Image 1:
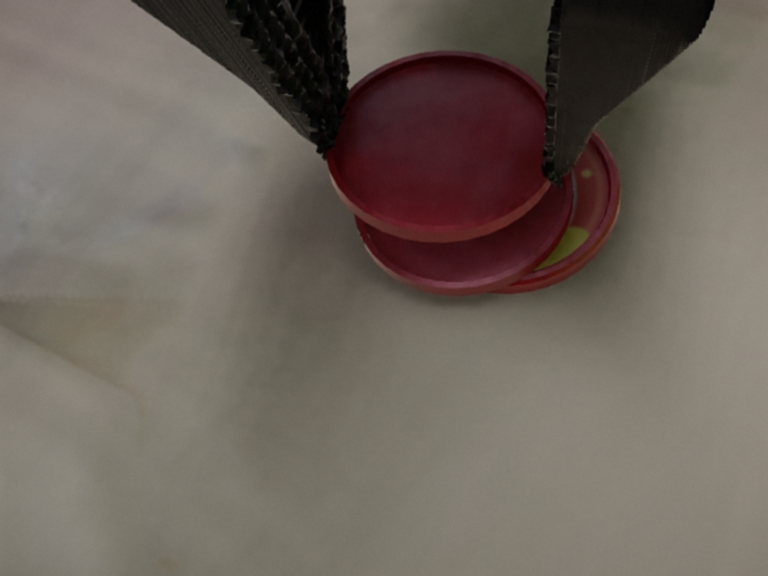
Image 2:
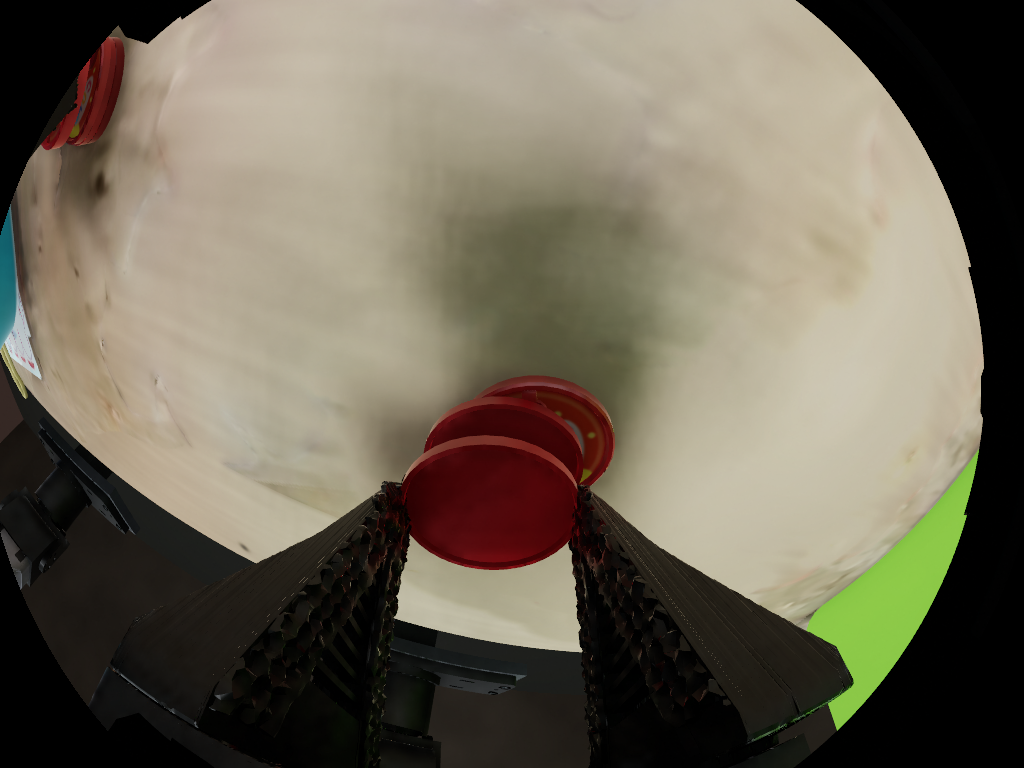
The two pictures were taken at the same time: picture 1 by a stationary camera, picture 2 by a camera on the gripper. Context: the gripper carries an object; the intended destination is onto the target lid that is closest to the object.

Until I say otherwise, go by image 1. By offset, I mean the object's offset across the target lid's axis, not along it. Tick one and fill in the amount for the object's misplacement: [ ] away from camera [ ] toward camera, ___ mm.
Away from camera, 1.1 mm
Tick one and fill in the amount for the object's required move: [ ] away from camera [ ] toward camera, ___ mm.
Toward camera, 1.1 mm
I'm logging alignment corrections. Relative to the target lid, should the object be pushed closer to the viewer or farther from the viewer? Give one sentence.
It should be pushed closer to the viewer.
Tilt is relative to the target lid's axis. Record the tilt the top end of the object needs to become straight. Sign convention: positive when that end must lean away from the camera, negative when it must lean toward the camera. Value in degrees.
-3°
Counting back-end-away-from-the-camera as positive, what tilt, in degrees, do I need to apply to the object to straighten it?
-3 degrees
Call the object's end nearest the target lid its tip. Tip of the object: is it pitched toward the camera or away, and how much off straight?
Toward, 3°
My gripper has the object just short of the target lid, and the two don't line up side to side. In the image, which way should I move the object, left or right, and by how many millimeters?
Right, 2.0 mm
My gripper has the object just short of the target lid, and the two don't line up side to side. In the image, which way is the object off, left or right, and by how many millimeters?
Left, 2.0 mm
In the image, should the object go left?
No
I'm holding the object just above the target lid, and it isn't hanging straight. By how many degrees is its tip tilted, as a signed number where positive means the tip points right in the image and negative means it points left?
-6°
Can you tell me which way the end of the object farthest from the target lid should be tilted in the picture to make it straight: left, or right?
Left
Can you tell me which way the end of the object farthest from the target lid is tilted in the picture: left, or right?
Right
